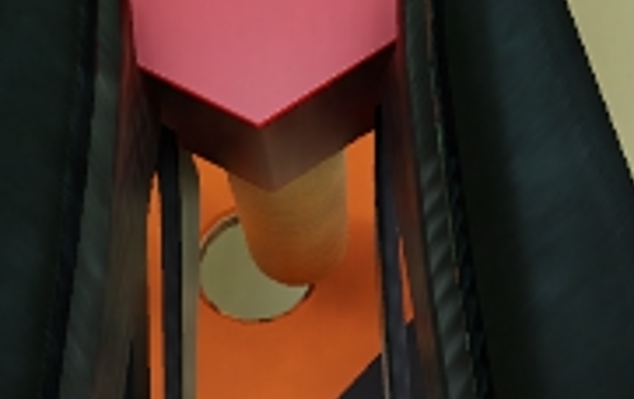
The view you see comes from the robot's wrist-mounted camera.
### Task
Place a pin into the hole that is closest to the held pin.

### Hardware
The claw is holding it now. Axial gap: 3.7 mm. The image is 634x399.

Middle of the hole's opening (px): (254, 262)
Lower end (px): (298, 239)
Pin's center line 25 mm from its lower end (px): (288, 180)
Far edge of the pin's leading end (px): (288, 191)
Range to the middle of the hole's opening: 18.9 cm
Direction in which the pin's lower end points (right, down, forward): [0.09, 0.18, 0.98]
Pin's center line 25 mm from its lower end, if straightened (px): (276, 104)
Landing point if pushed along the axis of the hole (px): (300, 256)
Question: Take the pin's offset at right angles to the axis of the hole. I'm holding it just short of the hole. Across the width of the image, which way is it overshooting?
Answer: To the right.
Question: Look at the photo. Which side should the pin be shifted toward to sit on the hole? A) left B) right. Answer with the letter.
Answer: A
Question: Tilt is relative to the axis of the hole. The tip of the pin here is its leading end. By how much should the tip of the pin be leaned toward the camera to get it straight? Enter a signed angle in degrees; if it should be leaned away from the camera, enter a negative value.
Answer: 13°
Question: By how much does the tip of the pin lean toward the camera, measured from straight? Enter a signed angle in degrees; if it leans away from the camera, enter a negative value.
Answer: -13°
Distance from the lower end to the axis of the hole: 4 mm
